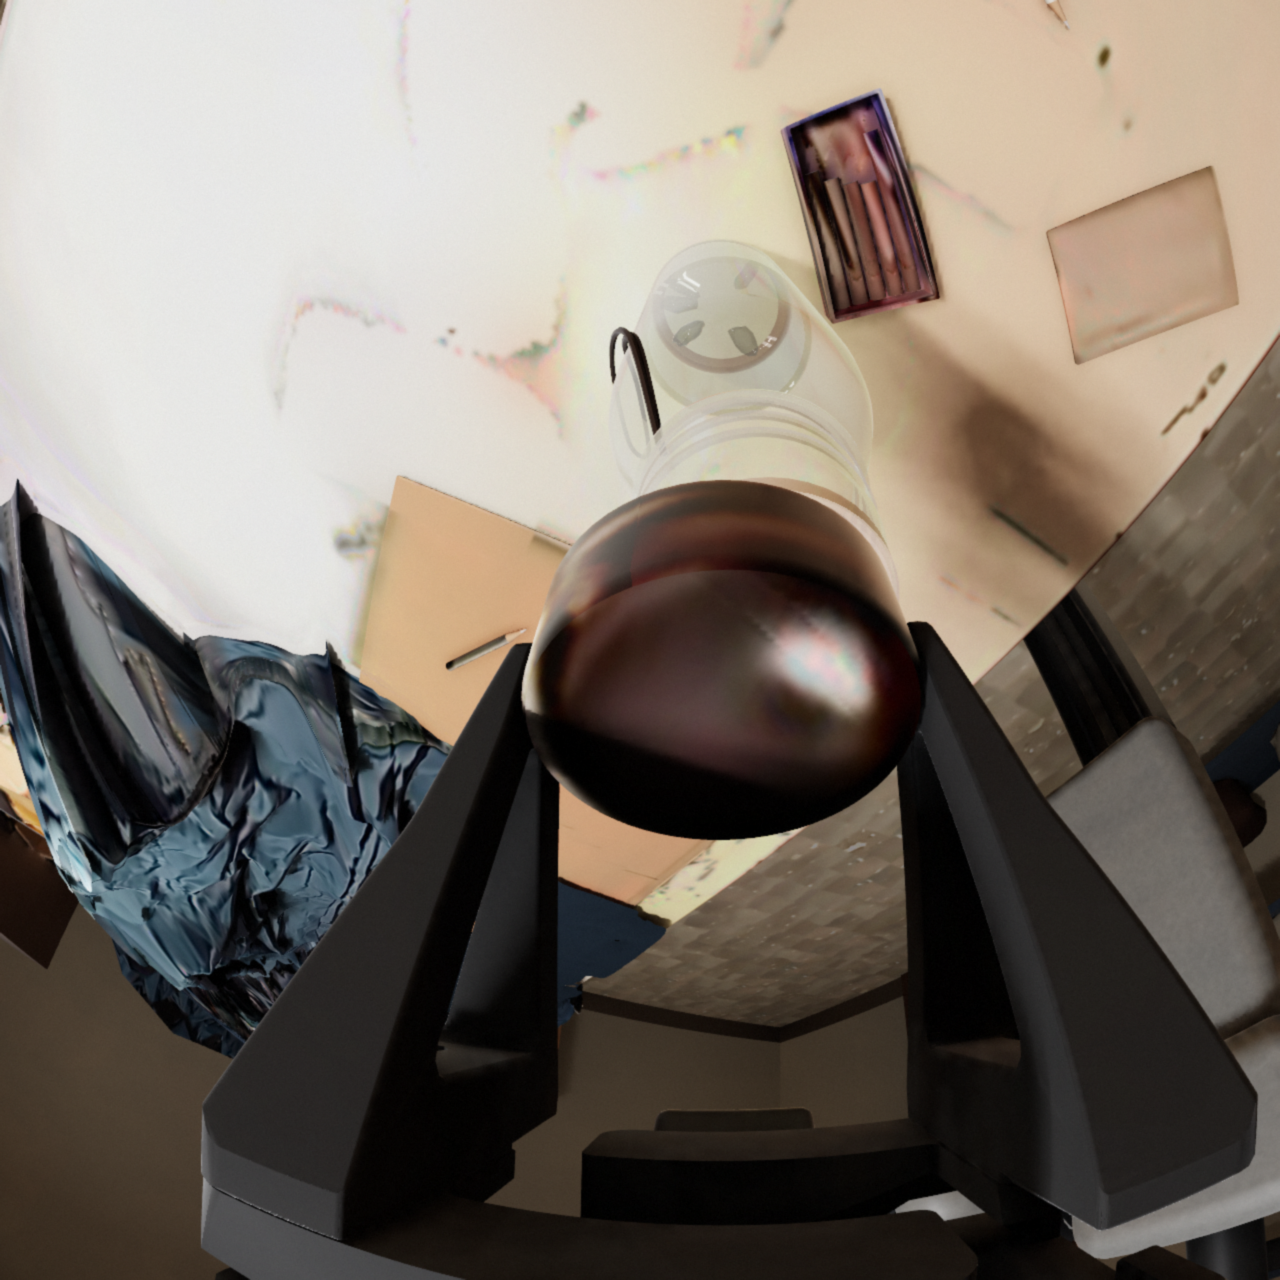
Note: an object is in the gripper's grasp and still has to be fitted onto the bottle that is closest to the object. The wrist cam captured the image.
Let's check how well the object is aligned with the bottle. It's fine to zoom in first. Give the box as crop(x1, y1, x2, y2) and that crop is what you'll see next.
crop(410, 100, 1120, 810)
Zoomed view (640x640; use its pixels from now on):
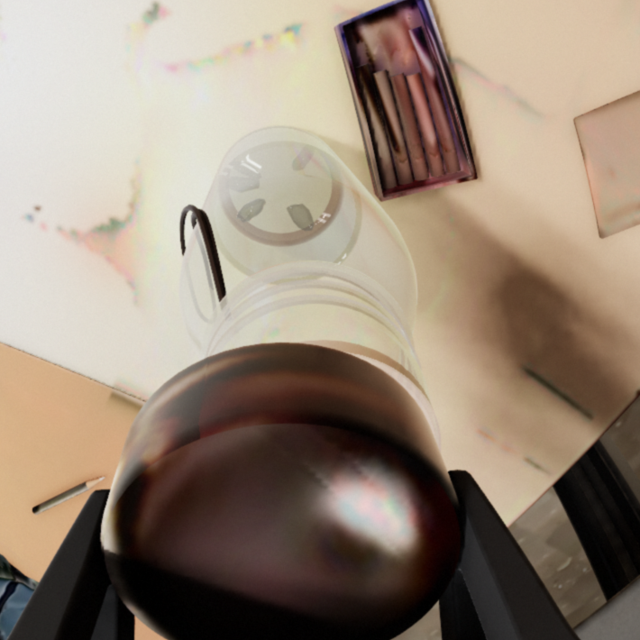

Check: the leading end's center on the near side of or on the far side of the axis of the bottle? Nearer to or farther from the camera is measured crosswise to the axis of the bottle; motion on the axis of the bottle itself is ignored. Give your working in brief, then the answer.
Leading end at (280, 483), bottle at (320, 463)
Gap along the axis ≈ 9.7 mm
Pushed straight on, it lands at (279, 448)
Its miss has a component of 17.4 px to the near side
Scale that way ≈ 4.29 px/mm
Offset = 17.4 / 4.29 = 4.1 mm
Answer: Near side

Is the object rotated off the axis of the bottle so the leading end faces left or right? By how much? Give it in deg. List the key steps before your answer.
Leading end at (280, 483)
20 mm back along its center line: (282, 573)
If it were straight, that would be at (281, 573)
The difference has a component of 1.6 px right
At about 6.9 px/mm, that's 1.6 / 6.9 = 0.2 mm
Its back end leans asin(0.2 / 20) = 1° that way, so its leading end points left
Answer: 1° left

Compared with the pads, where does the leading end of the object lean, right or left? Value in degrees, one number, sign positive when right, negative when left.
0
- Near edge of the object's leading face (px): (264, 340)
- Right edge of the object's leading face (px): (435, 471)
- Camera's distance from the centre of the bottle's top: 10.8 cm
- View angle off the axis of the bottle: 39°
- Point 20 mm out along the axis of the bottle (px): (328, 541)
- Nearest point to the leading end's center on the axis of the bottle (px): (324, 498)
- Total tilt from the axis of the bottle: 1°
